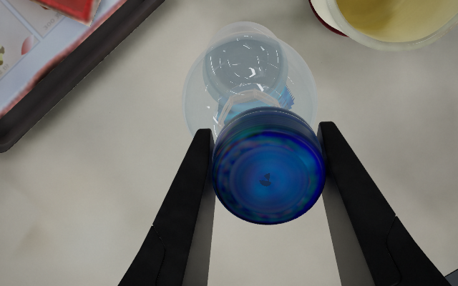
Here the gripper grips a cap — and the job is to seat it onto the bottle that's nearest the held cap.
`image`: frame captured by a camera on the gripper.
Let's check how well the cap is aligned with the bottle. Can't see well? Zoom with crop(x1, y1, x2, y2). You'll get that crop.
crop(170, 20, 370, 220)
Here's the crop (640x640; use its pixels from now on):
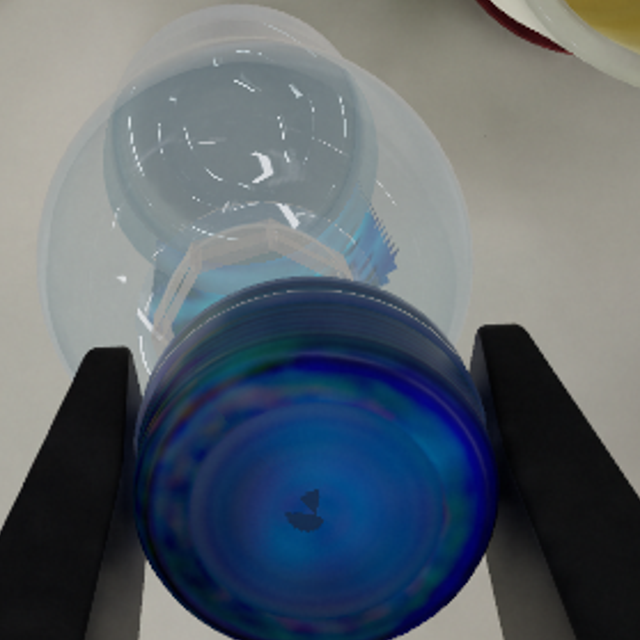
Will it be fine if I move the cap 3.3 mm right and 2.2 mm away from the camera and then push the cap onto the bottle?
No. That move goes the wrong way. Swing the cap's back end 2.1° right and 5.8° toward the camera, pivoting on its leading end. Shift the cap 3.3 mm left and 2.2 mm away from the camera. Then push it straight on.
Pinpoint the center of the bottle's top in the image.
(263, 348)
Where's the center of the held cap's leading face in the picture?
(306, 430)
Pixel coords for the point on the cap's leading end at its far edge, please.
(328, 568)
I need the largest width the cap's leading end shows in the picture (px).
336 px
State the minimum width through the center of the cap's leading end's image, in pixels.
295 px
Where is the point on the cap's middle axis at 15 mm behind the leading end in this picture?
(315, 511)
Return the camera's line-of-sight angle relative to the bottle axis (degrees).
18.0°
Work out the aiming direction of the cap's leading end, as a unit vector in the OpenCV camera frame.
[0.04, -0.44, 0.90]
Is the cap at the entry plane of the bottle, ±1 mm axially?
No
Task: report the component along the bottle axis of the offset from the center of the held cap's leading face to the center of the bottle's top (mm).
34.3 mm
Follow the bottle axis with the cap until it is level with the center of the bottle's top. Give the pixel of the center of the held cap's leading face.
(287, 327)
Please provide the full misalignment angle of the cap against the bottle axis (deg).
6.2°
